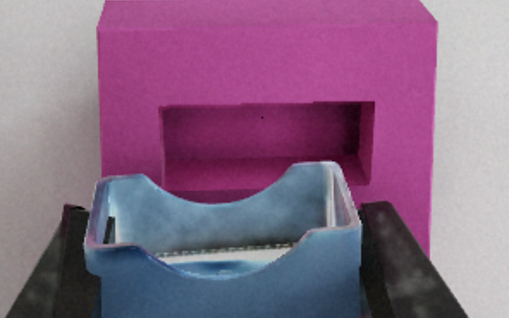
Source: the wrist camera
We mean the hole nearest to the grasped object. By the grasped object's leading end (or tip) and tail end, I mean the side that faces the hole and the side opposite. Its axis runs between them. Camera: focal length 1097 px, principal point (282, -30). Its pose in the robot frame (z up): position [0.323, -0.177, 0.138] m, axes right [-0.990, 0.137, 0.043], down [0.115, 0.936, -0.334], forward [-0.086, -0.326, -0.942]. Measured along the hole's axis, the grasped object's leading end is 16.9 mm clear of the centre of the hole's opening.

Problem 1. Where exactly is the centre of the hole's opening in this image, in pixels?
(267, 146)

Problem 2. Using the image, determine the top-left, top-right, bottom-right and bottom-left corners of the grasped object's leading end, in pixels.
(96, 176), (338, 159), (340, 246), (103, 264)

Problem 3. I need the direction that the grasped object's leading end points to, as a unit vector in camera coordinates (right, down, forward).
[-0.09, -0.21, 0.97]

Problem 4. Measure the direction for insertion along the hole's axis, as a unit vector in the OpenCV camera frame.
[-0.08, -0.21, 0.97]

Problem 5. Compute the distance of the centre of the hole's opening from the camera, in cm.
12.6 cm

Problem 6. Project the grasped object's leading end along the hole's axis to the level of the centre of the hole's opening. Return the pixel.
(216, 147)

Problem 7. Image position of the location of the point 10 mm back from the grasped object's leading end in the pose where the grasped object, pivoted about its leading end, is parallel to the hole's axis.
(223, 260)

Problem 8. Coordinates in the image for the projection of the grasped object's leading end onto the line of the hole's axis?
(279, 210)

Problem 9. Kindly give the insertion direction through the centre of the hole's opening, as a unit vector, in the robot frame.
[-0.03, -0.53, -0.85]

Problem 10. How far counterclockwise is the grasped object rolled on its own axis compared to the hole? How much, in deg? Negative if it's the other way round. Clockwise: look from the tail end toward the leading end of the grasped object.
2

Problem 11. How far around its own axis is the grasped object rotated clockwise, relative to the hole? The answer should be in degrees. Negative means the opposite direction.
-2

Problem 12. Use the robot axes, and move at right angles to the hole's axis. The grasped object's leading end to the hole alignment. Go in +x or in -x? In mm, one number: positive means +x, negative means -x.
-5.7

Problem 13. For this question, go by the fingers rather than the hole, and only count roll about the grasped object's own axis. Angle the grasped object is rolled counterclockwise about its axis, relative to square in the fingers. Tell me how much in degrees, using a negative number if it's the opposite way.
1

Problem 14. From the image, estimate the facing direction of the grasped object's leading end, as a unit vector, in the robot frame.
[-0.02, -0.52, -0.85]
